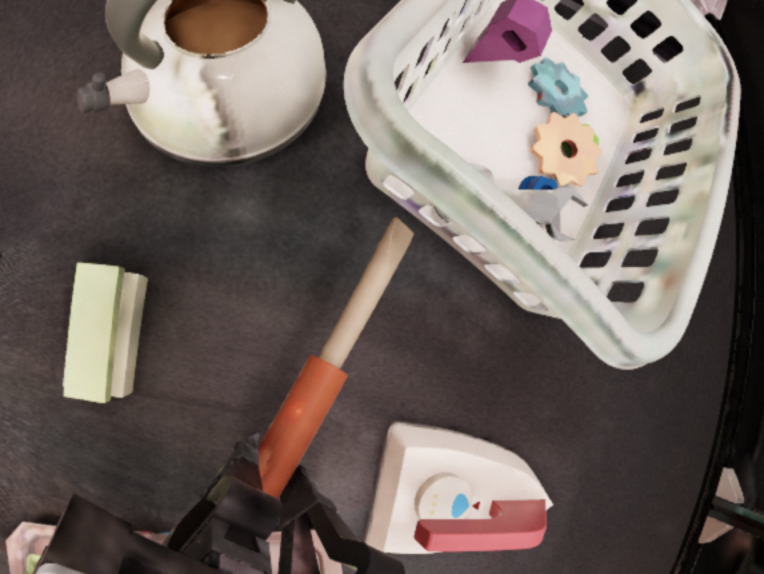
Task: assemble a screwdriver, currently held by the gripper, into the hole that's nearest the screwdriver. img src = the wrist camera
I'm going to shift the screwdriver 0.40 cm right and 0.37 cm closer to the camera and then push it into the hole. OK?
Not yet. Tilt the screwdriver's tail end 2° left and 5° farther from the camera, pivoting on its leading end. Turn it 5° counterclockwise, as seen from its tail end. Then make that move, and push it straight in.
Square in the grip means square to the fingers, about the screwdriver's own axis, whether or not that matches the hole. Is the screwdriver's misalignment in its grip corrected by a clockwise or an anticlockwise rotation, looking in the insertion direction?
Anticlockwise
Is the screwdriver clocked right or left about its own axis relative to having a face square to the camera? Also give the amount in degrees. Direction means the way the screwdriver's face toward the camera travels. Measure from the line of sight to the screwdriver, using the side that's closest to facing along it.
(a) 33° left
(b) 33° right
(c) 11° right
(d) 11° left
b
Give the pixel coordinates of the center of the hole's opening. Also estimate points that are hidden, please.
(513, 41)
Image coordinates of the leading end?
(404, 225)
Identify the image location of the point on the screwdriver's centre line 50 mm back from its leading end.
(357, 312)
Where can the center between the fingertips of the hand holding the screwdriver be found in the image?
(269, 461)
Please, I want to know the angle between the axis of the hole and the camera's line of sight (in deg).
42°
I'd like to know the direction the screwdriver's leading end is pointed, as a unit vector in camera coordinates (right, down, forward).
[0.49, -0.87, 0.08]
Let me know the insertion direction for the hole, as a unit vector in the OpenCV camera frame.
[0.52, -0.85, 0.00]
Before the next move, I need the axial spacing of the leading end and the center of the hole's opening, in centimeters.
14.86 cm
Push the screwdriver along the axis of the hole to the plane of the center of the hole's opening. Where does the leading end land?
(506, 41)
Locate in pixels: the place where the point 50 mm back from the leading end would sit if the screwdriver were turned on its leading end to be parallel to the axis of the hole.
(353, 311)
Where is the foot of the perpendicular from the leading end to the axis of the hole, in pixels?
(412, 227)
